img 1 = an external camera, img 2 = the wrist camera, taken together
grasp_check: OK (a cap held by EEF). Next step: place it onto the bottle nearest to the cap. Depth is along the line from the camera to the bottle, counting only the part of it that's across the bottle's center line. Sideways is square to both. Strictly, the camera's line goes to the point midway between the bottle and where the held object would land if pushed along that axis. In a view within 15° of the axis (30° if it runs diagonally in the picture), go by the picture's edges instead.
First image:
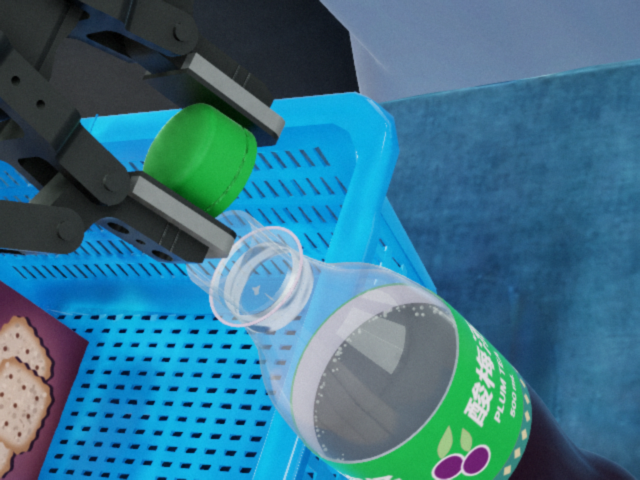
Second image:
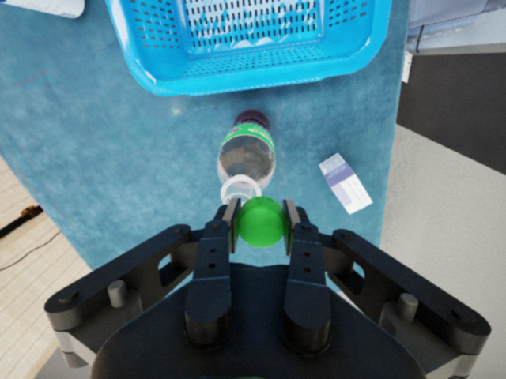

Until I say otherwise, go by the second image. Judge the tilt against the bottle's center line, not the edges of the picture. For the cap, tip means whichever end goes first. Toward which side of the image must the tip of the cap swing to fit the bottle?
Left

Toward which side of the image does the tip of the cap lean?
Right

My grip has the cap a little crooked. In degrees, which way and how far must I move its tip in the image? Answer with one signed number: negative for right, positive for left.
2°

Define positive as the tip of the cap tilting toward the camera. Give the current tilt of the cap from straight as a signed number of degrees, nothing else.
-11

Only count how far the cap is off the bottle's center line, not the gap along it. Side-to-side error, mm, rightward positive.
16.6 mm

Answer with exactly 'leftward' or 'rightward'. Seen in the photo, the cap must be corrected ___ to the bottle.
leftward

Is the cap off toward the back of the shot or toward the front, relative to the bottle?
Toward the front

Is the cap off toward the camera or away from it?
toward
